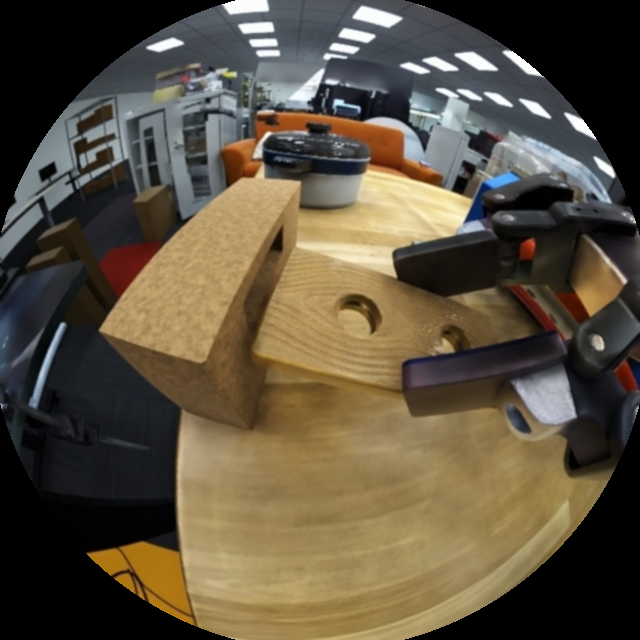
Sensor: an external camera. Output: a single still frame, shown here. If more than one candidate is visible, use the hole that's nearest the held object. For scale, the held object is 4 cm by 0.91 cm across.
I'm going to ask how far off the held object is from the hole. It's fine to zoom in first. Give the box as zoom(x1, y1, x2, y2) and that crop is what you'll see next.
zoom(170, 130, 530, 490)
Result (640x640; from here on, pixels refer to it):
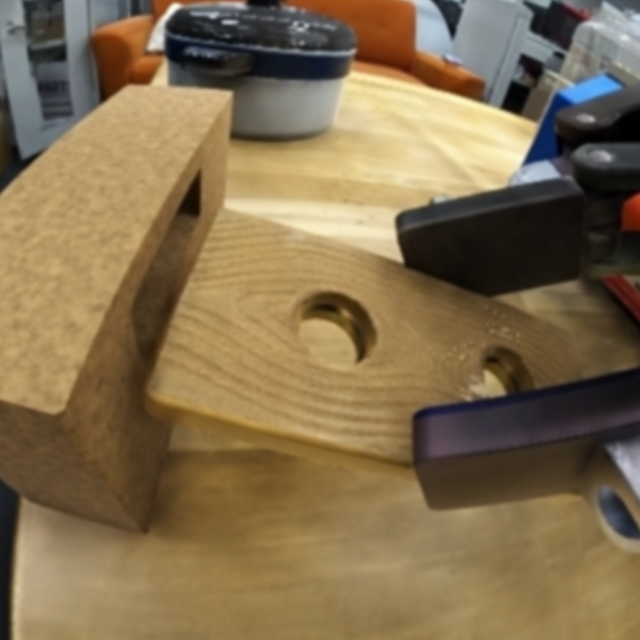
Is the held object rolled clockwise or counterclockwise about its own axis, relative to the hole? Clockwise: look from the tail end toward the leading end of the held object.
Counterclockwise
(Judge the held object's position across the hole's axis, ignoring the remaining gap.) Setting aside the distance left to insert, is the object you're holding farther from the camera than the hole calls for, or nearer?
Nearer
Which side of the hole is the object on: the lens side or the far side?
the lens side
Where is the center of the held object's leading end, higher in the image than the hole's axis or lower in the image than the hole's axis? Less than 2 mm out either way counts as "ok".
Lower
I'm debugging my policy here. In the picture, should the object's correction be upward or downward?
Upward
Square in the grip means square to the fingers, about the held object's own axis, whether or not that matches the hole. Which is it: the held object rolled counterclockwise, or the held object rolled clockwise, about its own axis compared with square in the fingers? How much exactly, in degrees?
Counterclockwise, 9 deg
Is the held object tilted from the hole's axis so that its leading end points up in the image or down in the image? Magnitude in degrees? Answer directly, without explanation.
Up, 7 deg
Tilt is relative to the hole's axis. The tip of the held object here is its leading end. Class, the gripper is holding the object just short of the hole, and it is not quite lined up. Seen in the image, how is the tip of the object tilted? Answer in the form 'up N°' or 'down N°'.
up 7°
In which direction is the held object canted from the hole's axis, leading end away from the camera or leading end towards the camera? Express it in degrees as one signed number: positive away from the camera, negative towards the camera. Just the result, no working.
-1
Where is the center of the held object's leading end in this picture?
[181, 298]
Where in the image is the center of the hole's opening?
[173, 250]
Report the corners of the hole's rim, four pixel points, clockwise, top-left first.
[201, 164], [200, 215], [141, 366], [129, 309]
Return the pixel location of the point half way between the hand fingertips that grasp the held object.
[409, 345]
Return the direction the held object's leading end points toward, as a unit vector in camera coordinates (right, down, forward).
[-0.96, -0.27, -0.05]
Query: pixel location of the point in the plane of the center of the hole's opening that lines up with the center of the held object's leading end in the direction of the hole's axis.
[153, 294]
